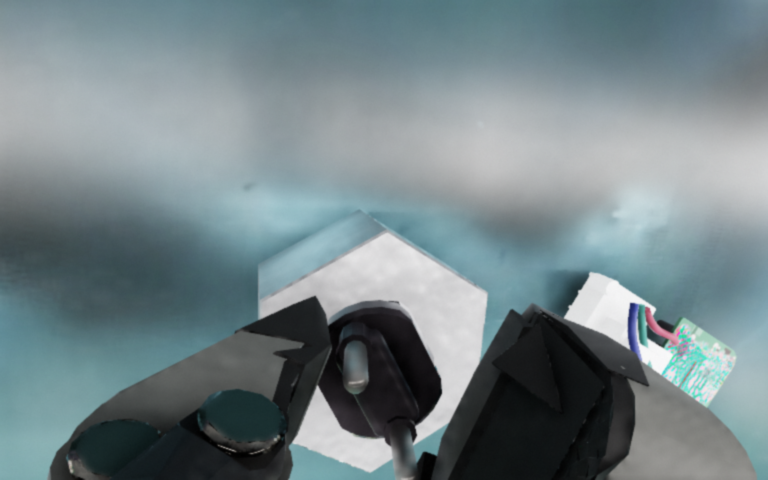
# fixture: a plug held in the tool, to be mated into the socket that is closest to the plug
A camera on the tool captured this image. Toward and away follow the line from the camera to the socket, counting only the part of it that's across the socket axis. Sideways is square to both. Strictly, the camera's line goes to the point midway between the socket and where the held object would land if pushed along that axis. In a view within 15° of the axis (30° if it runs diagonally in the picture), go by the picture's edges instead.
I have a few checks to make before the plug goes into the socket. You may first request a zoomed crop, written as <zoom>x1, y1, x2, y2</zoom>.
<zoom>190, 130, 540, 480</zoom>
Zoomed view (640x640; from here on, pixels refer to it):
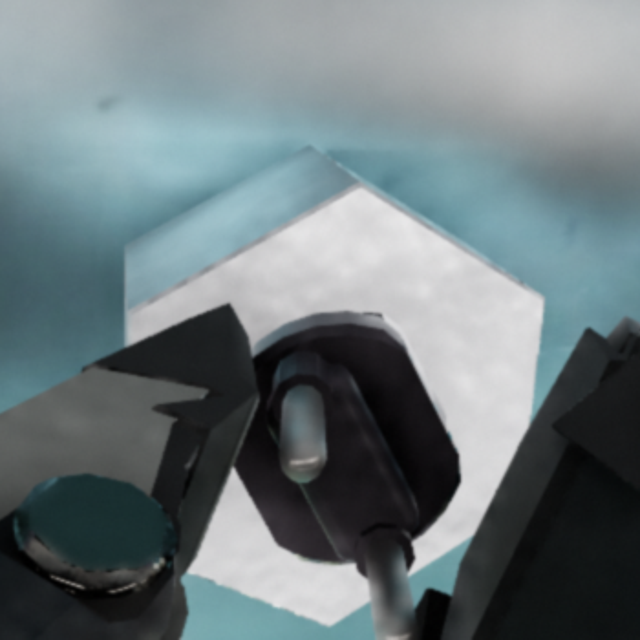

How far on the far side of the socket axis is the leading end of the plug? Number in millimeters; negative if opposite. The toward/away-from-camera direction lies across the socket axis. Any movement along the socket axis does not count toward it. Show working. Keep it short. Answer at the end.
Leading end at (339, 425), socket at (344, 420)
Gap along the axis ≈ 20.0 mm
Pushed straight in, it lands at (303, 358)
Its miss has a component of 73.9 px nearer to the camera
Scale that way ≈ 6.1 px/mm
Offset = 73.9 / 6.1 = 12.1 mm
Answer: -12.1

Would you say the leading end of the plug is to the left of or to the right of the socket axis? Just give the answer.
Left

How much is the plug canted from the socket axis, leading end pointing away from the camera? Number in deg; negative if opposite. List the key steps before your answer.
Leading end at (339, 425)
20 mm back along its center line: (347, 511)
If it were straight, that would be at (391, 522)
The difference has a component of 28.8 px nearer to the camera
At about 8.6 px/mm, that's 28.8 / 8.6 = 3.3 mm
Its back end leans asin(3.3 / 20) = 9° that way, so its leading end points further from the camera
Answer: +9

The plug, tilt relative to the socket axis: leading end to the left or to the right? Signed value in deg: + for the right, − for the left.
+9

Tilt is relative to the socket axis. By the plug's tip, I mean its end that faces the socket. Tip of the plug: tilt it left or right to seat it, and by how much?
Left by 9°
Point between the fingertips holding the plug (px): (339, 431)
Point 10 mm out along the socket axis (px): (363, 454)
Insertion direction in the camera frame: [-0.27, -0.22, 0.94]
